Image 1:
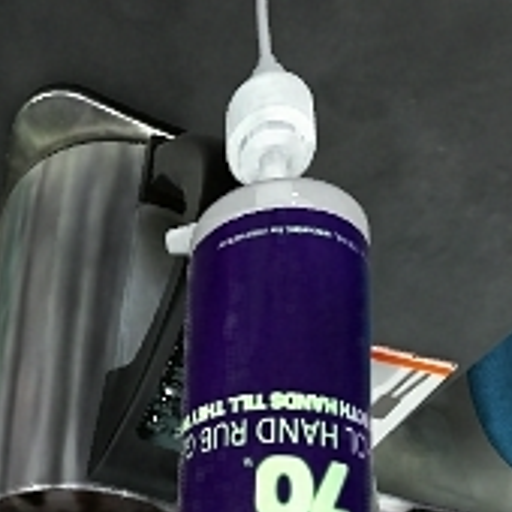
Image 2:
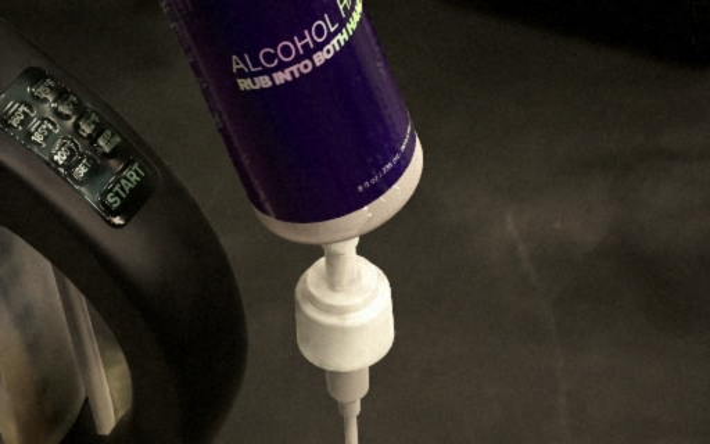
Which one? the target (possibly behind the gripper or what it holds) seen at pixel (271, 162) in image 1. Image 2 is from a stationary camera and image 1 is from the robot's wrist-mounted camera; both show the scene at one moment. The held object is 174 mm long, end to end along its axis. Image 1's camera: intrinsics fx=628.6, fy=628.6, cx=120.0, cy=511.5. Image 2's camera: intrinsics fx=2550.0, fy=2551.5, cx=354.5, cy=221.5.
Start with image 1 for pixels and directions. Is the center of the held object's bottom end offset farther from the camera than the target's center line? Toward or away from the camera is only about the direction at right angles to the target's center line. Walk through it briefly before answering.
Image 1: leading end at (276, 233), target at (271, 162)
Image 2: leading end at (341, 187), target at (341, 276)
Let g be the gap along the axis, d the offset away from image 1's camera, and s the offset to the right in image 1
s ≈ 0.0 mm
In image 1 it looks 17.3 mm out along the axis: 0.55 g + 0.84 d = 17.3
In image 2 it looks 23.6 mm out along the axis: 0.69 g - 0.09 d - 0.72 s = 23.6
Solving: g = 34.0 mm, d = -1.7 mm
Answer: No
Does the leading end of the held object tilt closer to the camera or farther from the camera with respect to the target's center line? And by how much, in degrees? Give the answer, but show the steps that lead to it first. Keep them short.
Leading end at (276, 233)
50 mm back along its center line: (273, 401)
If it were straight, that would be at (285, 373)
The difference has a component of 31.6 px farther from the camera
At about 2.59 px/mm, that's 31.6 / 2.59 = 12.2 mm
Its tail end leans asin(12.2 / 50) = 14° that way, so its leading end points closer to the camera
Answer: 14 deg closer
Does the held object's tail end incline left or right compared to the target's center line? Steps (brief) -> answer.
Leading end at (276, 233)
50 mm back along its center line: (273, 401)
If it were straight, that would be at (285, 373)
The difference has a component of 14.3 px left
At about 4.18 px/mm, that's 14.3 / 4.18 = 3.4 mm
Its tail end leans asin(3.4 / 50) = 4° that way, so its leading end points right
Answer: Left
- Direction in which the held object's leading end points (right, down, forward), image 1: [0.07, -0.97, 0.24]
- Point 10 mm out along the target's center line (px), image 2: (339, 251)
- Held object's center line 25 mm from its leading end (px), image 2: (313, 120)
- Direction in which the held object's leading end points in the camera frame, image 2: [0.29, 0.69, 0.66]
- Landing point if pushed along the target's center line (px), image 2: (347, 275)
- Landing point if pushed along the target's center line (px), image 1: (271, 157)
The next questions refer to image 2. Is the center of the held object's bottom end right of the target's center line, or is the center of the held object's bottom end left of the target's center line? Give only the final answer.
Right
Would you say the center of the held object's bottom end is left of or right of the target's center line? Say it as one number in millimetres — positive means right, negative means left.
1.6
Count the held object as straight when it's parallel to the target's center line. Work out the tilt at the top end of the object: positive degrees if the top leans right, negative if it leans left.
-15°
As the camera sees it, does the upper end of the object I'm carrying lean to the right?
No
